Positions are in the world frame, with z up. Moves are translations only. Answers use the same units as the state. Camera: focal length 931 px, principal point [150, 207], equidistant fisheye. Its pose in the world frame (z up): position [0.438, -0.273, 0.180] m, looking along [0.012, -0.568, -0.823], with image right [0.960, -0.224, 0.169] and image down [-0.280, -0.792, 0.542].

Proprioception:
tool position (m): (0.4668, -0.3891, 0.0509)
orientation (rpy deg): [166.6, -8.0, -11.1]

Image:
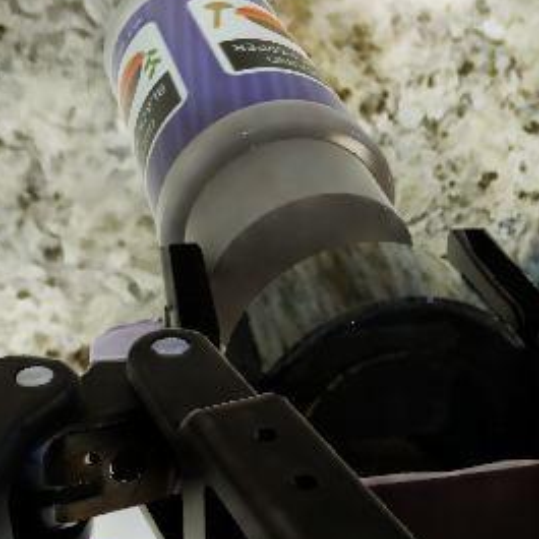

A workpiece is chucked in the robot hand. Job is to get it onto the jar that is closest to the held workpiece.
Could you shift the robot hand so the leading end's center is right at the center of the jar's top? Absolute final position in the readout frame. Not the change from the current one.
(0.4662, -0.3892, 0.0278)

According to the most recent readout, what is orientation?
[166.6, -8.0, -11.1]

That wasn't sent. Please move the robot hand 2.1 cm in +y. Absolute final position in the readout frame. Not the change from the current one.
(0.4668, -0.3681, 0.0509)
